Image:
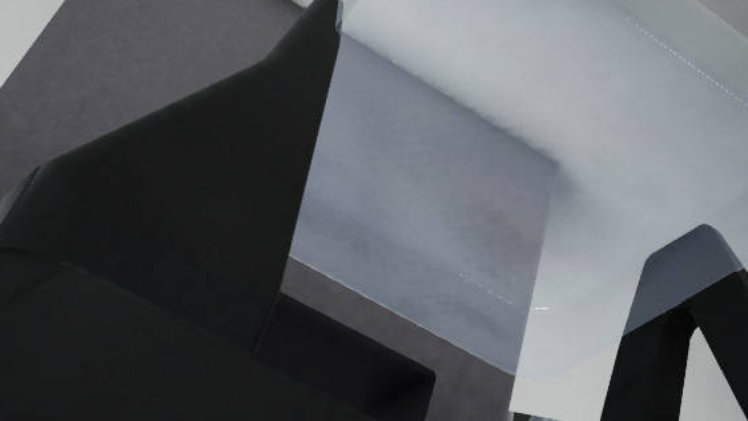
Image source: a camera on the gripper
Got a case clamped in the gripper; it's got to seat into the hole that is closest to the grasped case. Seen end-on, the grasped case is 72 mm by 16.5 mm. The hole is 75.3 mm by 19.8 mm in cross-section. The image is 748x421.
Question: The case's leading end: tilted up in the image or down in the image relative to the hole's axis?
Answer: Down
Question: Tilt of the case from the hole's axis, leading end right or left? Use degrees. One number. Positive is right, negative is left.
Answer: -5
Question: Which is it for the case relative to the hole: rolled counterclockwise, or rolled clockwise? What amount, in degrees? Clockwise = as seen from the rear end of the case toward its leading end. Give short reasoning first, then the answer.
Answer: Across its leading end, its midline runs from [228, 183] to [525, 347]
Matched to the hole, that would run from [229, 180] to [524, 350]
So it's rolled about 1° counterclockwise
So: Counterclockwise, 1 degree
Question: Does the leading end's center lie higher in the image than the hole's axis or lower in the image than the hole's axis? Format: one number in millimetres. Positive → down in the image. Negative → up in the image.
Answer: -6.6
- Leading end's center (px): [385, 270]
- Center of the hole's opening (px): [263, 334]
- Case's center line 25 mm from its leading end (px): [467, 200]
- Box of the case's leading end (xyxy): [213, 150, 527, 383]
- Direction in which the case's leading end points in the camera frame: [-0.55, 0.52, 0.65]
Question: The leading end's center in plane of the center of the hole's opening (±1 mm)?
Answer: No
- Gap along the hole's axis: 25.2 mm
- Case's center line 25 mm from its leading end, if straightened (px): [457, 214]
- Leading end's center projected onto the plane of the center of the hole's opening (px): [327, 314]
